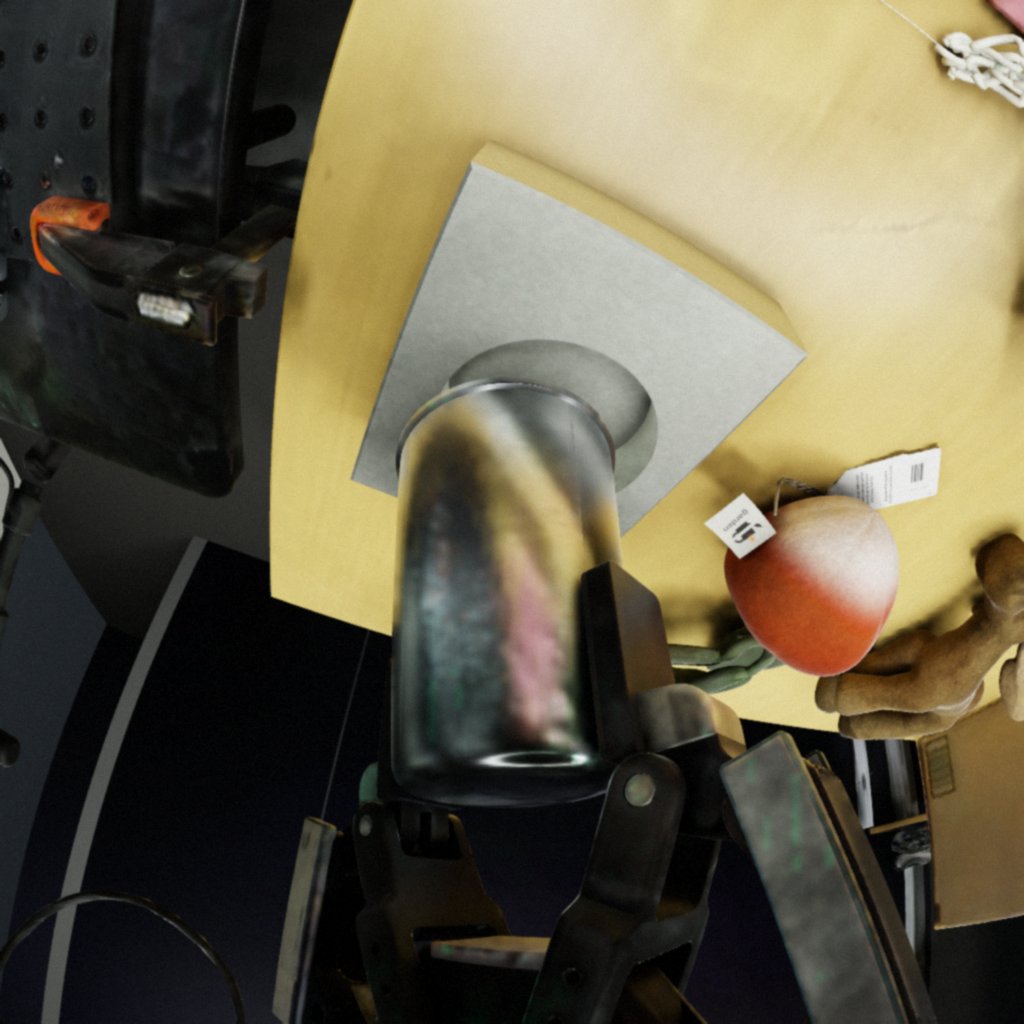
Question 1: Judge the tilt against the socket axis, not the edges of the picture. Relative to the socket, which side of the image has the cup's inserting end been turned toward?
Left
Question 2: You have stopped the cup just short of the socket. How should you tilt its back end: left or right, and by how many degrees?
Left, 8.1°
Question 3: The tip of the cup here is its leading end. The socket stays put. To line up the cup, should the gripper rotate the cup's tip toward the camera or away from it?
Rotate the tip 1.7° toward the camera.
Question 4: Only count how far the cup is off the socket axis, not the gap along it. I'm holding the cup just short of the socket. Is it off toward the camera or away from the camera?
It's off away from the camera.
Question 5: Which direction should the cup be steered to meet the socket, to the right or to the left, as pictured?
It should be steered to the right.
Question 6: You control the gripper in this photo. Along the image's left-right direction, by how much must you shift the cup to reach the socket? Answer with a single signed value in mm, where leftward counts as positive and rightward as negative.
-10.6 mm
